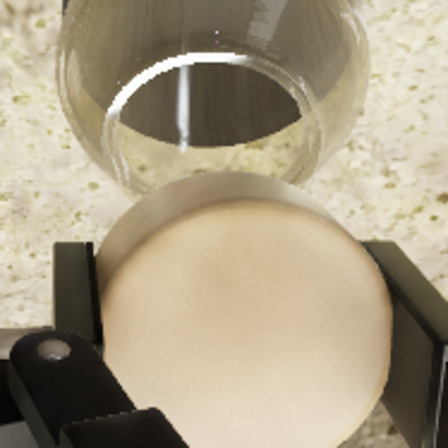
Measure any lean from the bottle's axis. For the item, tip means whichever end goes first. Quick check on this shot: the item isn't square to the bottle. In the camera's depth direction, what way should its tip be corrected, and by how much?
Toward the camera, 19°
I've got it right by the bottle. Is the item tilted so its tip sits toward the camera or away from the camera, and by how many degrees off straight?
Tip away from the camera, 19°
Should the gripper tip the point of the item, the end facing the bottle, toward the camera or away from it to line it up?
Toward the camera
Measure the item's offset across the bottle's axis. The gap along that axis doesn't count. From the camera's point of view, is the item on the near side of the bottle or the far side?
The far side.
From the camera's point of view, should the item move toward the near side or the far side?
Toward the near side.
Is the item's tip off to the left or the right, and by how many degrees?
The left, 10°
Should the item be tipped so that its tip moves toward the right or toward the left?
Its tip should move toward the right.
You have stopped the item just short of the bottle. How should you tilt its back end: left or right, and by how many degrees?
Left, 10°
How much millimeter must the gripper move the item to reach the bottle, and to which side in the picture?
1.6 mm to the left
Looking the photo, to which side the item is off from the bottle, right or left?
Right
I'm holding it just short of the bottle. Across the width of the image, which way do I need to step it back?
To the left.
